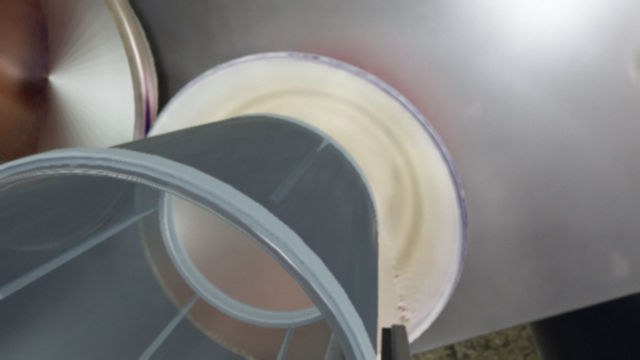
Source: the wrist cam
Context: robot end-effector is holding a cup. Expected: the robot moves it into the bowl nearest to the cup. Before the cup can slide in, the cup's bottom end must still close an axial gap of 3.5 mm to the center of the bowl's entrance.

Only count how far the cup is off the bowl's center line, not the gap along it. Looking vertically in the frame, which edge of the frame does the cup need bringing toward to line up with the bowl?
The bottom edge

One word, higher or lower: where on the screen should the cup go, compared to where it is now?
lower

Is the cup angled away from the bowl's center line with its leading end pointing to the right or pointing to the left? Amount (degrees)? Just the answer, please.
0°
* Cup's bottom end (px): (269, 221)
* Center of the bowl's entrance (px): (288, 230)
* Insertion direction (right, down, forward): [0.20, -0.30, 0.93]
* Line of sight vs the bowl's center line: 28°
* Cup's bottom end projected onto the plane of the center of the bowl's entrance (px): (271, 219)
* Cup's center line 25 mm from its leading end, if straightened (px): (255, 239)
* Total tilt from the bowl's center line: 1°
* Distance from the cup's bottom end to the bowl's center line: 12 mm
